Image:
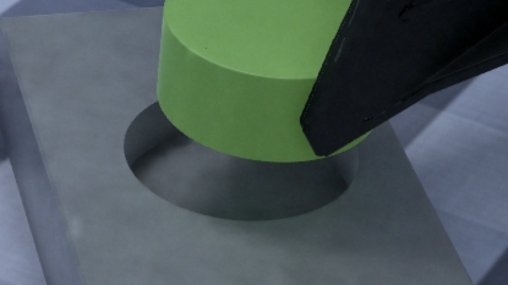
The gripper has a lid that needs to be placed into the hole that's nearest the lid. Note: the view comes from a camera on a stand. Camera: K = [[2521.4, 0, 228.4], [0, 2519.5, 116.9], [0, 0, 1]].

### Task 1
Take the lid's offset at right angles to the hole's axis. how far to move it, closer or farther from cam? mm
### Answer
farther, 5.5 mm
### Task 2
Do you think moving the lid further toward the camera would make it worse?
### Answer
Yes
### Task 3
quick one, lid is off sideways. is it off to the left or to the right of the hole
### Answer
to the right
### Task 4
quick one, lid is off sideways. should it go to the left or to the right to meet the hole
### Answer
to the left
